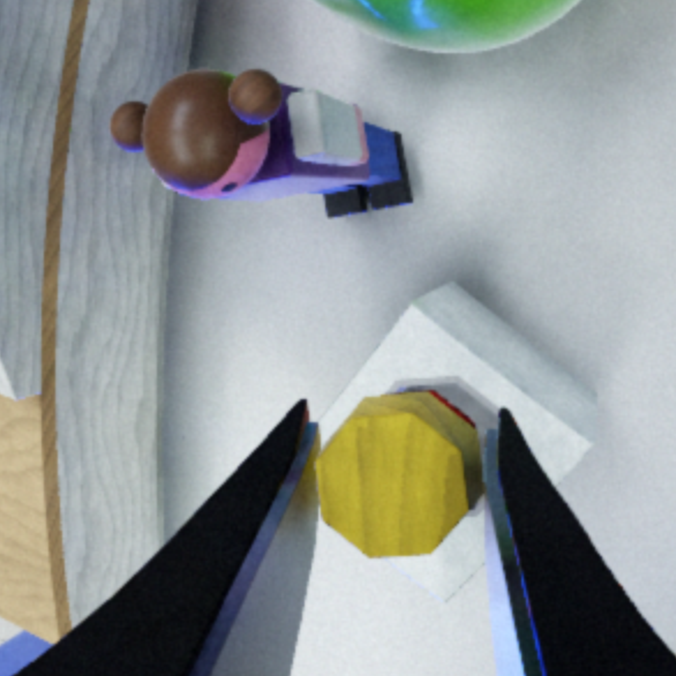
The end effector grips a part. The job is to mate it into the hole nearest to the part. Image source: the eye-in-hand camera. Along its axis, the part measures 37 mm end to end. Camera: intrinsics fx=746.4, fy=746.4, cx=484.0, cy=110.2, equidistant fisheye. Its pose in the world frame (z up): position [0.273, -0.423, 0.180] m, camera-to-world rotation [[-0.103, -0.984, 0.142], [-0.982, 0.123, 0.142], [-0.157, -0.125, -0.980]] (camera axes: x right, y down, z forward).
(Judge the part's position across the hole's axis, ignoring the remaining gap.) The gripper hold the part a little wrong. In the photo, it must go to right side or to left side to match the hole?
Left side
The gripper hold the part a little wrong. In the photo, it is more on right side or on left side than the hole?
Right side
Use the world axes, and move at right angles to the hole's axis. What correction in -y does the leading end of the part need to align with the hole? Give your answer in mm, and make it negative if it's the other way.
-1.6
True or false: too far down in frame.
False
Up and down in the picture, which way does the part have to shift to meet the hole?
Down
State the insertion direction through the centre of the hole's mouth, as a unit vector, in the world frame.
[0.00, 0.00, -1.00]
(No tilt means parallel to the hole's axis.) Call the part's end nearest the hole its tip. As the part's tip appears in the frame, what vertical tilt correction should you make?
Tip tilted up
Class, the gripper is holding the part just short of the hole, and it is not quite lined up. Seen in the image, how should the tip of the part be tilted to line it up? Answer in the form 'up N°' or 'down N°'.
up 12°
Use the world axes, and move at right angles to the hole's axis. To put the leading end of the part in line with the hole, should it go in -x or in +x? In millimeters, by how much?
-x, 6.2 mm
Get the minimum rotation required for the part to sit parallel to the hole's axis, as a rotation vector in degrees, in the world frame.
[-11, -11, 0]
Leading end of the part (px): (415, 452)
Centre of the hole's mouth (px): (436, 449)
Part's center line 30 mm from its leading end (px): (397, 478)
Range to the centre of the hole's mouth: 15.2 cm
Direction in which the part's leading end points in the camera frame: [-0.01, 0.33, 0.94]
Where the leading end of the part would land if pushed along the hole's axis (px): (441, 419)
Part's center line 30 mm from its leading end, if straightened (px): (360, 520)
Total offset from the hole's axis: 6.5 mm
